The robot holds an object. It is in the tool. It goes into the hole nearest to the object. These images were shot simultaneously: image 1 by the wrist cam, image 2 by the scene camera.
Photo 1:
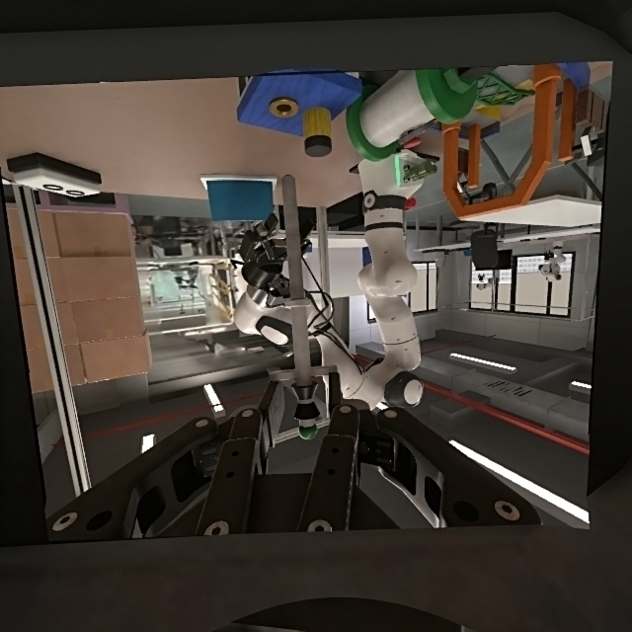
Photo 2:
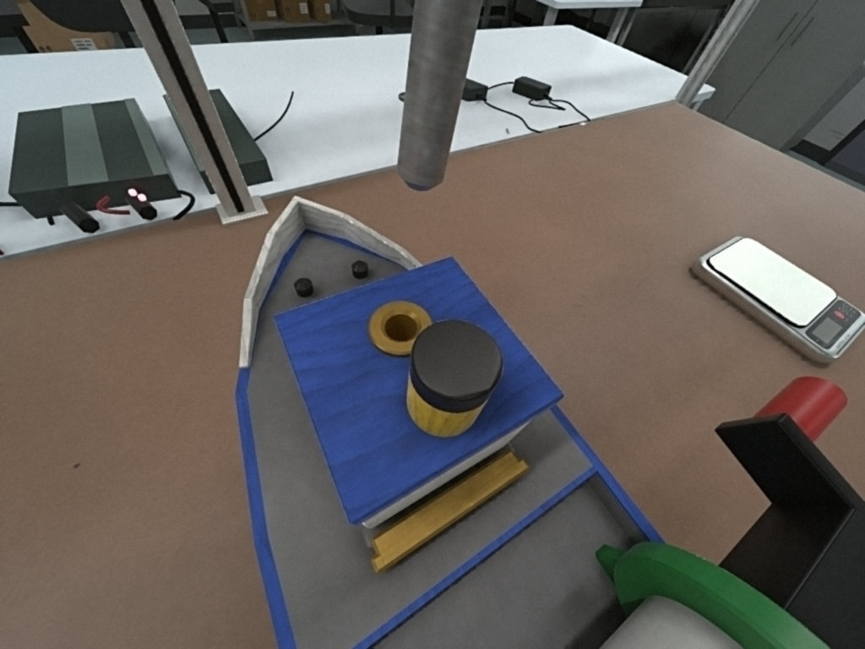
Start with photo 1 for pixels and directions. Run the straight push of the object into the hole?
No. Swing the object's tail end 8 deg away from the viewer, pivoting on its leading end. Move the object 4.1 mm away from the viewer. Then slide it straight in.
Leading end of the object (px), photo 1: (288, 176)
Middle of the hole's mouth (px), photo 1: (284, 109)
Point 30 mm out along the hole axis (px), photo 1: (287, 165)
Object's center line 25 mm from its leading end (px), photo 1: (291, 219)
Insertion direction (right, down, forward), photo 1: [-0.05, -0.99, -0.15]
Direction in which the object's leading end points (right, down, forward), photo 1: [-0.08, -1.00, 0.00]
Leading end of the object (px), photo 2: (418, 184)
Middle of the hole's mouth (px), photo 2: (401, 325)
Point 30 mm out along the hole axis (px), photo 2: (404, 232)
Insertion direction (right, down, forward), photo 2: [-0.10, 0.57, 0.81]
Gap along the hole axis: 37.4 mm
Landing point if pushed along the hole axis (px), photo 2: (409, 314)
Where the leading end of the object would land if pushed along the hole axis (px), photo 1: (283, 105)
